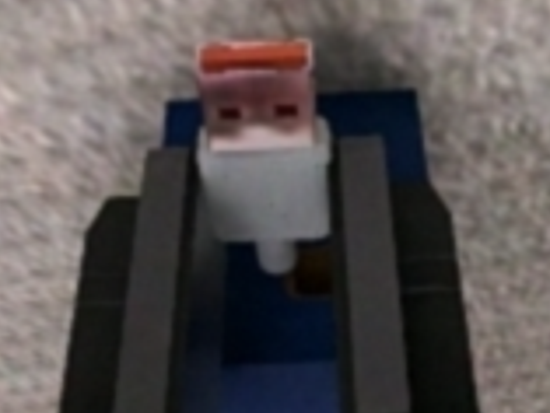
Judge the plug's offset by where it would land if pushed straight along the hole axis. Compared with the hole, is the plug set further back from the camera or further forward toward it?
Further forward
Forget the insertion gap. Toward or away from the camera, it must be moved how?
Away from the camera
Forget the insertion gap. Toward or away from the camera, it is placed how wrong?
Too much toward the camera
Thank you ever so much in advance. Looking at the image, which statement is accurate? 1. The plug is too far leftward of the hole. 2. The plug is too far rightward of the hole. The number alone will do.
1
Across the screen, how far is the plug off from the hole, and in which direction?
9.3 mm to the left
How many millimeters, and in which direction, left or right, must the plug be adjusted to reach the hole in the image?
9.3 mm, right
